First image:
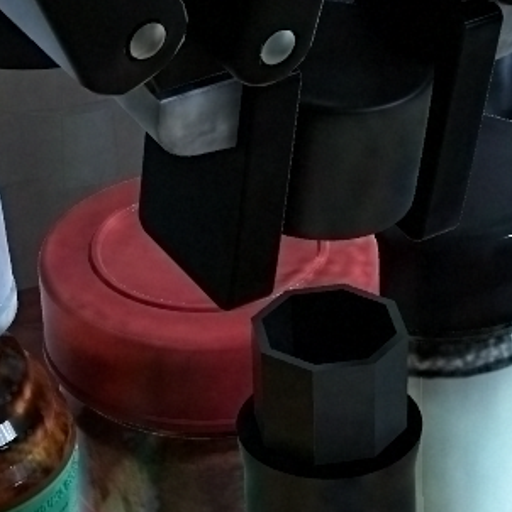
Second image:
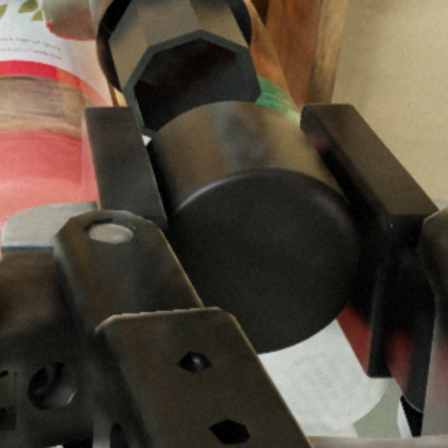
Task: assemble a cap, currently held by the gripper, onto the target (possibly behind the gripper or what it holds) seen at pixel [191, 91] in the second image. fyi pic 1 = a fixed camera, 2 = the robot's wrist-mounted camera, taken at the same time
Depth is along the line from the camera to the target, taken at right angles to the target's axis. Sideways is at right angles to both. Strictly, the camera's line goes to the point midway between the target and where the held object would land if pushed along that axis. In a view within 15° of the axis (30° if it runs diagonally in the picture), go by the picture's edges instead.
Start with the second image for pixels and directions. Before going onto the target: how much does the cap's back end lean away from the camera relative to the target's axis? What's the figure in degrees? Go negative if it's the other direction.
-7
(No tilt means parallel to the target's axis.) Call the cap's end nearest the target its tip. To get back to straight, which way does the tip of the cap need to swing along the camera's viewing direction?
Toward the camera
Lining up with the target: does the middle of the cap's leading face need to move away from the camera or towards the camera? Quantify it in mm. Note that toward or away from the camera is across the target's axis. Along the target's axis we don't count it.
towards, 1.9 mm
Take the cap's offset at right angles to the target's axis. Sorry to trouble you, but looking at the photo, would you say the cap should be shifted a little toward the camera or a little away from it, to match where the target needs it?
toward
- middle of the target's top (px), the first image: (329, 325)
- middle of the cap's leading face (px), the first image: (316, 182)
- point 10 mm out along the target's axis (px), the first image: (328, 264)
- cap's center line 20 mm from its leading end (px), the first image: (329, 53)
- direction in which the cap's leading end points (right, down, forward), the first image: [-0.16, 0.78, 0.60]
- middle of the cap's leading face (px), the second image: (224, 186)
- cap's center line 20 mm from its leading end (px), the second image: (257, 267)
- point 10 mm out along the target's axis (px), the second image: (204, 127)
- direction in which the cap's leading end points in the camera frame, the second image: [-0.01, -0.40, 0.92]
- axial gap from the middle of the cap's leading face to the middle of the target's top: 22.1 mm
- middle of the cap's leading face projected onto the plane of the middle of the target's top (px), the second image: (193, 101)
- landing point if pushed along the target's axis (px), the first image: (318, 321)
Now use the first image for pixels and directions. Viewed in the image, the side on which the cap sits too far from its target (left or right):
Left
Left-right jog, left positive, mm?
-1.4 mm
